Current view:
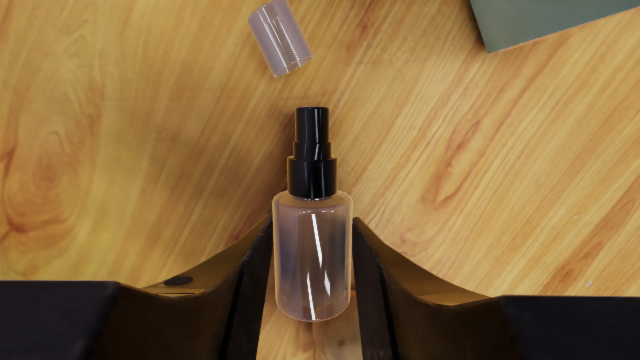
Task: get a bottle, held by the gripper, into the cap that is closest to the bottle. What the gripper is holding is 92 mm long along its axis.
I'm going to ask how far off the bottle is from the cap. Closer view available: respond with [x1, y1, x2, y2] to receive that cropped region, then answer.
[200, 20, 410, 230]
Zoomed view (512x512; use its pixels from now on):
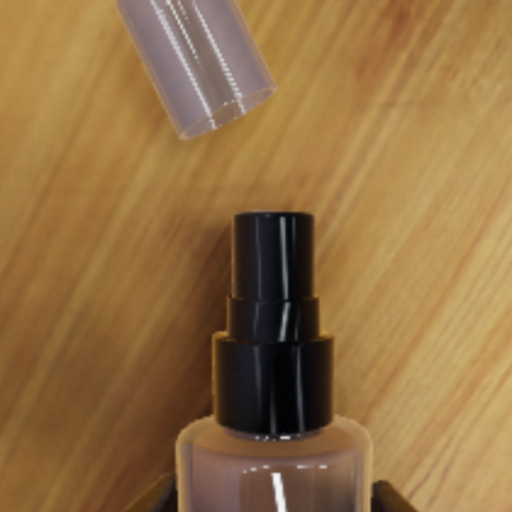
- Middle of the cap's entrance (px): [228, 114]
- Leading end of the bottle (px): [273, 212]
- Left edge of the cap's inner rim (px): [184, 137]
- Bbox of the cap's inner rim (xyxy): [184, 89, 272, 137]
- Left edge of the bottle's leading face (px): [231, 212]
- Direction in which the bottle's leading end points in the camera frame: [0.00, -0.98, -0.22]
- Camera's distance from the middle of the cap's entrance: 13.8 cm
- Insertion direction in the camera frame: [-0.44, -0.87, -0.22]
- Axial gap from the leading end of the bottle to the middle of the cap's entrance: 19 mm
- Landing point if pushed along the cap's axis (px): [224, 111]
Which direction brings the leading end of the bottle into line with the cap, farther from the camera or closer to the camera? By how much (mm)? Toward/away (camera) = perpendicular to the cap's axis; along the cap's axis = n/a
Hard to tell from this view: probably between 1 mm closer and 12 mm farther. I'd look again from closer, or from another side.
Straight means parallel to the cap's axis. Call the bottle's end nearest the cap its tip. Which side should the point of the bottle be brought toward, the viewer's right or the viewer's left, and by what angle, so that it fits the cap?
The viewer's left, 26.2°
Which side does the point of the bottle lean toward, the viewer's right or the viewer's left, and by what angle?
The viewer's right, 26.2°
